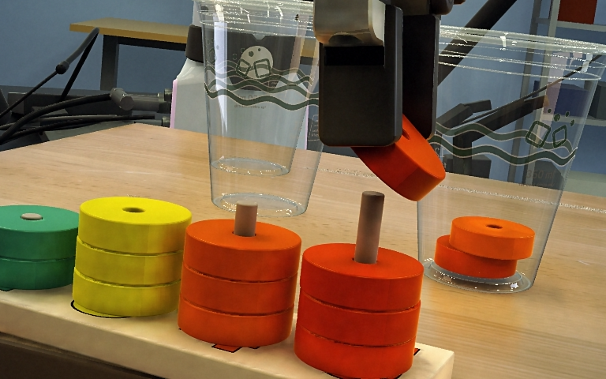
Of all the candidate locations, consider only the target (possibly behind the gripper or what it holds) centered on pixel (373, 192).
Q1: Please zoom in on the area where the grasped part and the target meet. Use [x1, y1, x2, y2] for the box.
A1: [300, 100, 450, 250]
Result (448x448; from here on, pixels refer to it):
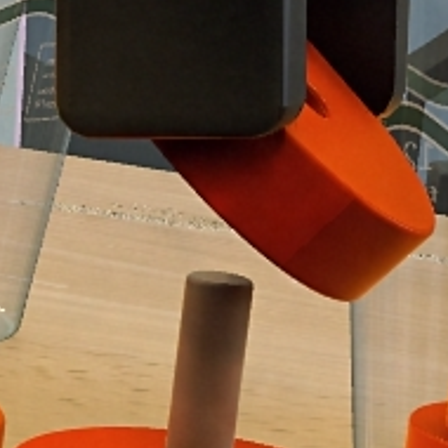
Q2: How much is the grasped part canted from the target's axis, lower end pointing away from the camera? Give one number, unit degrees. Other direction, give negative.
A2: +8
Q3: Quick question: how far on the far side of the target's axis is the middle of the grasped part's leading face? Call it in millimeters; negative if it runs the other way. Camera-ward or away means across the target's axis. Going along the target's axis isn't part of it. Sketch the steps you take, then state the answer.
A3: Lower end at (228, 159), target at (220, 276)
Gap along the axis ≈ 13.0 mm
Pushed straight on, it lands at (211, 291)
Its miss has a component of 15.7 px toward the camera
Scale that way ≈ 2.01 px/mm
Offset = 15.7 / 2.01 = 7.8 mm
Answer: -7.8
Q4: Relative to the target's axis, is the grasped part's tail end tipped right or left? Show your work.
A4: Lower end at (228, 159)
10 mm back along its center line: (303, 90)
If it were straight, that would be at (240, 57)
The difference has a component of 65.9 px right
At about 10.52 px/mm, that's 65.9 / 10.52 = 6.3 mm
Its tail end leans asin(6.3 / 10) = 39° that way, so its lower end points left
Answer: Right
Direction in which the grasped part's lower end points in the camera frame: [-0.69, 0.65, 0.31]
